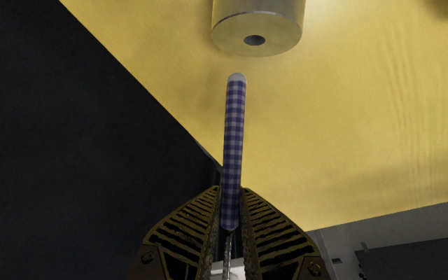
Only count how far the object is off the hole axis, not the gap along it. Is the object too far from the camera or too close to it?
Too close to the camera, by 2.4 mm.
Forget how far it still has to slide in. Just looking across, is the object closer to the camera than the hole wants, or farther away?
closer
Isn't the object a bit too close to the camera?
Yes
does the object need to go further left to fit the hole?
no
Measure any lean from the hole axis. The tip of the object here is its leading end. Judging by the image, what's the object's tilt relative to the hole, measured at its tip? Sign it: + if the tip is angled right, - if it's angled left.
-2°
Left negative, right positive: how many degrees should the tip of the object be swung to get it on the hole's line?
2°
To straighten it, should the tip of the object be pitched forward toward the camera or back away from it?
The tip should be pitched forward toward the camera.
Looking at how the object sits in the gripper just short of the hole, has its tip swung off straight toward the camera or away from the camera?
Its tip has swung 14° away from the camera.
